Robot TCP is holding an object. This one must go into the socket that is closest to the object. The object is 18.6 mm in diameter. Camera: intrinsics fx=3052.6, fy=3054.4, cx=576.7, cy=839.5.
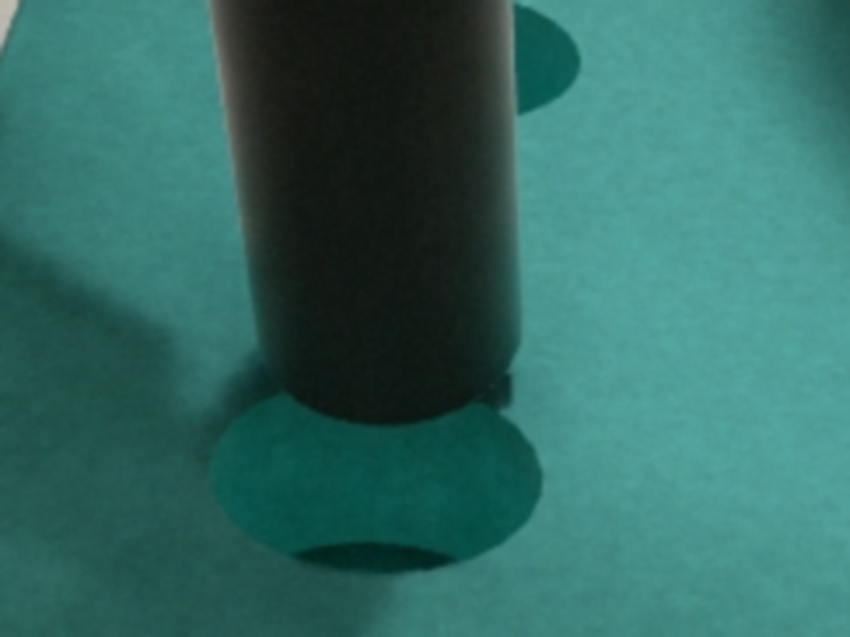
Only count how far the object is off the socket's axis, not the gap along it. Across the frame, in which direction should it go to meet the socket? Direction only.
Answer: left
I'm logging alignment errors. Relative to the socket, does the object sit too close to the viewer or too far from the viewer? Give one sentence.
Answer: It sits too far from the viewer.
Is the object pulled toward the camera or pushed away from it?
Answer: pushed
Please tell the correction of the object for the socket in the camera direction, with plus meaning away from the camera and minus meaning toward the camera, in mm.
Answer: -13.5 mm
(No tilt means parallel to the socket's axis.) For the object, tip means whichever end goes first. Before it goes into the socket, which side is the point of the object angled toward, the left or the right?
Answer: It's angled toward the right.
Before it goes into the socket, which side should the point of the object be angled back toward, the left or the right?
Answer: It should be angled back toward the left.
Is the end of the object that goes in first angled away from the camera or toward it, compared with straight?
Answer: away
